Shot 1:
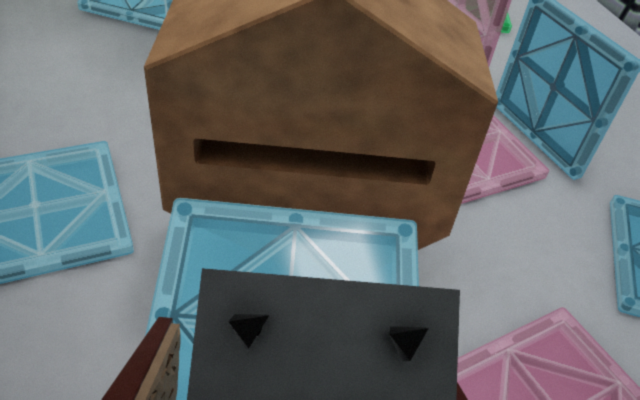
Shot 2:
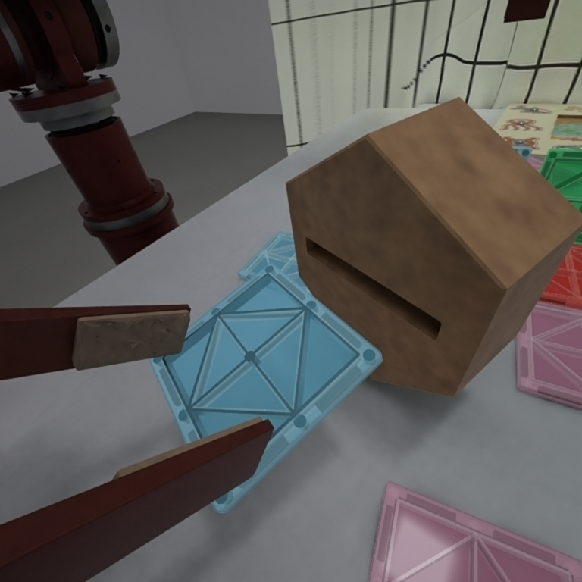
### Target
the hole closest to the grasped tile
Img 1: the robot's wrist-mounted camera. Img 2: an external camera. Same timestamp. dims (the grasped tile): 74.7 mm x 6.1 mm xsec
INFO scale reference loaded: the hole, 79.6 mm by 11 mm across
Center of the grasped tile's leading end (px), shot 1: (296, 212)
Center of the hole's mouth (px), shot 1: (314, 162)
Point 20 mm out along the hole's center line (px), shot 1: (311, 205)
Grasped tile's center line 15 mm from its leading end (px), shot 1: (292, 256)
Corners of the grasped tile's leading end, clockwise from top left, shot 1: (176, 196), (415, 219), (410, 228), (178, 206)
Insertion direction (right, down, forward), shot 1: [0.04, -0.71, 0.71]
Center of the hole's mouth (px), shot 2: (360, 280)
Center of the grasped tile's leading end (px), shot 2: (318, 302)
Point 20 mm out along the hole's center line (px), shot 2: (326, 301)
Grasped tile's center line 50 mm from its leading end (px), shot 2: (228, 379)
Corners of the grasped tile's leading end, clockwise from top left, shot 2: (270, 261), (382, 352), (383, 359), (274, 268)
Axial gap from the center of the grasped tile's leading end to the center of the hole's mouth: 21 mm
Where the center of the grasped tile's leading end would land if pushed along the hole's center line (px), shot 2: (353, 280)
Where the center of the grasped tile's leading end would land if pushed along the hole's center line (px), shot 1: (300, 167)
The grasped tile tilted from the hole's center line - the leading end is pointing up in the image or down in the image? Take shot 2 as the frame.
Up
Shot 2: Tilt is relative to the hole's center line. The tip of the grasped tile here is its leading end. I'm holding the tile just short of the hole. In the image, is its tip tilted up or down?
Up
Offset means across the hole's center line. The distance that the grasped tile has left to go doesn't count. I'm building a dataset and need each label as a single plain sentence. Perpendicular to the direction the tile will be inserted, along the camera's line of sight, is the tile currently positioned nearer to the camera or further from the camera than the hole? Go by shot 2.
It is positioned further from the camera.
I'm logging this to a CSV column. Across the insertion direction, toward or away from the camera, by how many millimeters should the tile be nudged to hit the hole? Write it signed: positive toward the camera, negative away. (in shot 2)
5
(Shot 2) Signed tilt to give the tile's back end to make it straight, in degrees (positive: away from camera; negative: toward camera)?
-10.4°
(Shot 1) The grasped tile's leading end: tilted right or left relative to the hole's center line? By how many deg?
0.0 degrees
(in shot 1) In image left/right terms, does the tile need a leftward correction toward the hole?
No
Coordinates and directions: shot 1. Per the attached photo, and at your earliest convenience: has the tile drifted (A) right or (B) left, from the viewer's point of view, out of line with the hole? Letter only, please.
B
